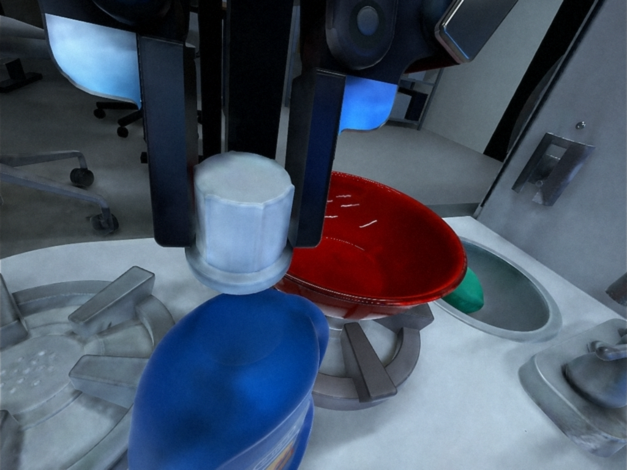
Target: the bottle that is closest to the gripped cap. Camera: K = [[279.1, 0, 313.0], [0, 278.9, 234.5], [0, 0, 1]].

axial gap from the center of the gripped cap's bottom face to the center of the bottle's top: 17.8 mm
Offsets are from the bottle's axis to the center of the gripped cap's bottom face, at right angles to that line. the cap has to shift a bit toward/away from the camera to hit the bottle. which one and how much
toward, 8.6 mm
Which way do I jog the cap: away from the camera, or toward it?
toward
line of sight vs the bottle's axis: 38 degrees
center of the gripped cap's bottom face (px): (241, 252)
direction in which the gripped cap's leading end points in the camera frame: [-0.21, 0.70, 0.68]
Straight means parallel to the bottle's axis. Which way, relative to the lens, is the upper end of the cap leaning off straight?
Toward the lens
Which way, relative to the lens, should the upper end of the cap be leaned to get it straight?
Away from the lens
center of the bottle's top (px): (242, 324)
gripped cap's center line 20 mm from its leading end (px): (244, 190)
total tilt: 10 degrees
